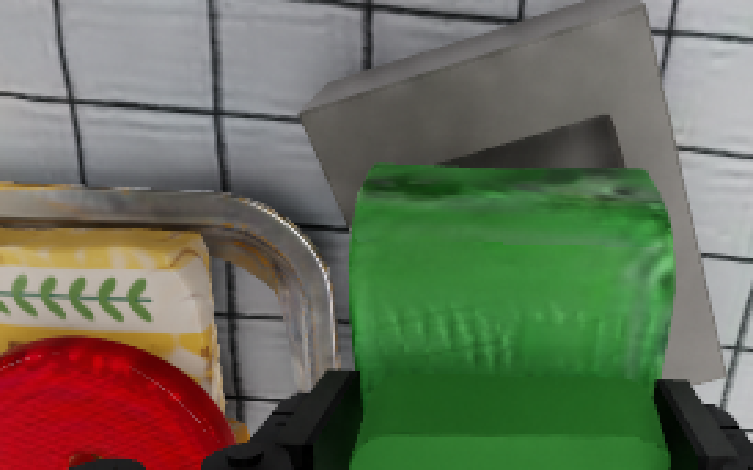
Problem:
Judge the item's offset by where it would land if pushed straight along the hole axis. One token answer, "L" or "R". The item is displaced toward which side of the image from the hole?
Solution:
L

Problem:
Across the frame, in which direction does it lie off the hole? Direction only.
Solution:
left

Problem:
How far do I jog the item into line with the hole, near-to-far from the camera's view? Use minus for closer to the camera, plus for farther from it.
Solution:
+7.2 mm

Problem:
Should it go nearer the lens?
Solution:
No

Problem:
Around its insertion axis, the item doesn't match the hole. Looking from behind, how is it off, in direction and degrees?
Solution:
Clockwise by 18.3°

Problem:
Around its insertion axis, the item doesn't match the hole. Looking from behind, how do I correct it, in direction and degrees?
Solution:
Counter-clockwise by 18.3°
